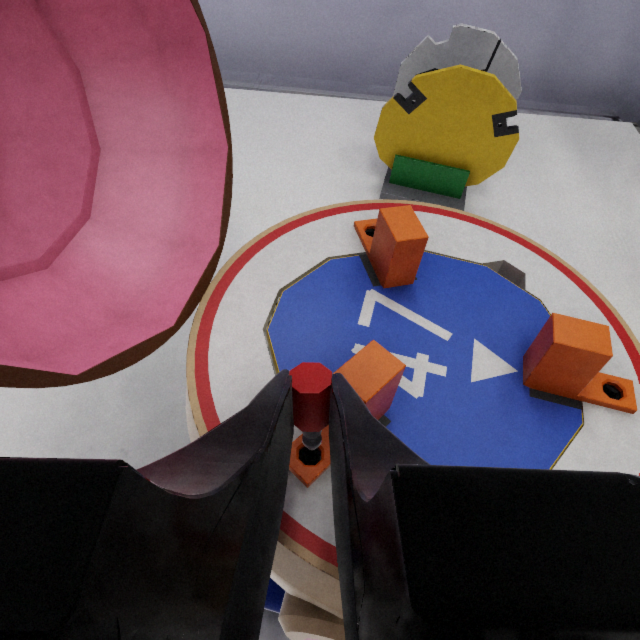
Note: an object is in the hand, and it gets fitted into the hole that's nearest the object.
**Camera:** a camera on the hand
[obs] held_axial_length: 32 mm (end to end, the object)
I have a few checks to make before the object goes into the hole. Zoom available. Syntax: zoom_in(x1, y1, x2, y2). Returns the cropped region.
zoom_in(240, 360, 370, 490)
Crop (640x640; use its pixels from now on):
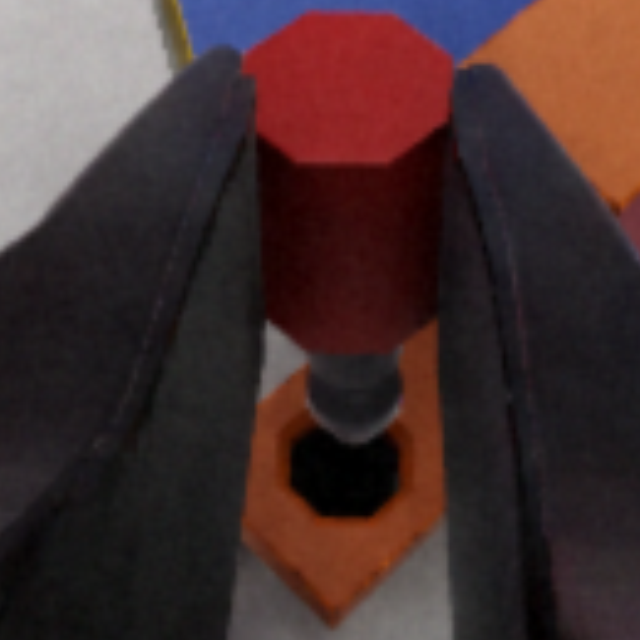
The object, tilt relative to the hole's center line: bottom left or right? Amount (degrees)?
right, 7°
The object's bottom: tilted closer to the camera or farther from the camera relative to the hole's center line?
closer
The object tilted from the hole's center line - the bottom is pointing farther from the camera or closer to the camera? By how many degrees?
closer, 11°
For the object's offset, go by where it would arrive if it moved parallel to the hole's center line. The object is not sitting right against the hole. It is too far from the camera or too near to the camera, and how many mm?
Too near to the camera, by 2.2 mm.
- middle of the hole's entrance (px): (345, 460)
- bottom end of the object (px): (355, 430)
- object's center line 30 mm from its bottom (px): (346, 102)
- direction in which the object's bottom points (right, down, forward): [0.01, 0.77, 0.64]
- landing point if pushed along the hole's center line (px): (345, 491)
